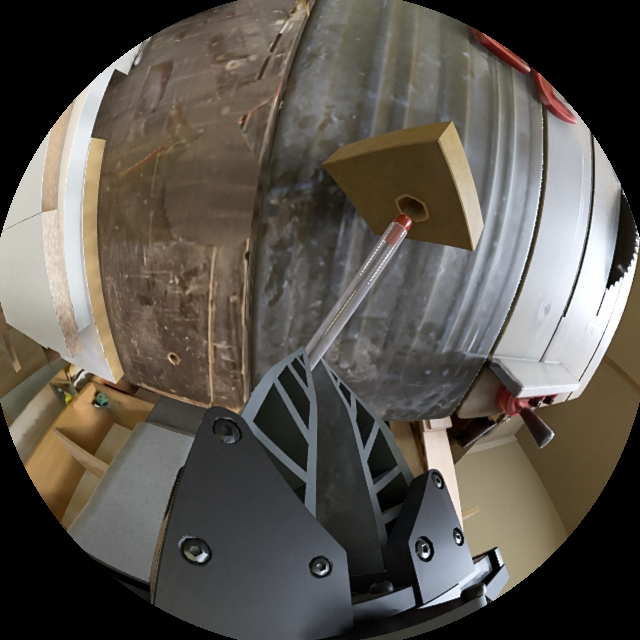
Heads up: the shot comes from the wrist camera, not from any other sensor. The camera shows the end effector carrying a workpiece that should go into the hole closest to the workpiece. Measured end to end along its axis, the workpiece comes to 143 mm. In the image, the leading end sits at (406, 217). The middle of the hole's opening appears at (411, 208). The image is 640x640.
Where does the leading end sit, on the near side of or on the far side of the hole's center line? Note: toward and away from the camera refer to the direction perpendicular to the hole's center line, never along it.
near side

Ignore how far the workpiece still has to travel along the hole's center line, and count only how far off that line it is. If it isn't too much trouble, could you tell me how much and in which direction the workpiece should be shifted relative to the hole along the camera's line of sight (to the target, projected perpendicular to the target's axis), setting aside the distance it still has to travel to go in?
2.3 mm away from the camera

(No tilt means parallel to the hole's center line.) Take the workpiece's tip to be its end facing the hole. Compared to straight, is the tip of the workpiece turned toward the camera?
Yes

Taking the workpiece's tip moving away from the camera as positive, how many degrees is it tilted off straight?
-12°

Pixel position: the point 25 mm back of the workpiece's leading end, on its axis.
(373, 265)

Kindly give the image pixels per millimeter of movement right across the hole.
2.3

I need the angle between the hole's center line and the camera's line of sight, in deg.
51

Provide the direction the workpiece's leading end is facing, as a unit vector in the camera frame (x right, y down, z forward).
[0.56, -0.81, -0.16]

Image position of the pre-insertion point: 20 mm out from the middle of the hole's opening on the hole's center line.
(390, 240)

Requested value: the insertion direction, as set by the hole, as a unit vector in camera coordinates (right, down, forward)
[0.57, -0.82, 0.05]

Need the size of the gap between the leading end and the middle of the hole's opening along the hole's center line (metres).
0.0077

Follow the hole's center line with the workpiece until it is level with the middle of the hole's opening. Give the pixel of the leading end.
(413, 205)

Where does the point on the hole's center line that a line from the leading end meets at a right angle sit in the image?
(404, 220)

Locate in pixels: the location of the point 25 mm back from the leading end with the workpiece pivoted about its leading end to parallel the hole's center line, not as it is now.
(376, 262)

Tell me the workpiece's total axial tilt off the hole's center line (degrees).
12
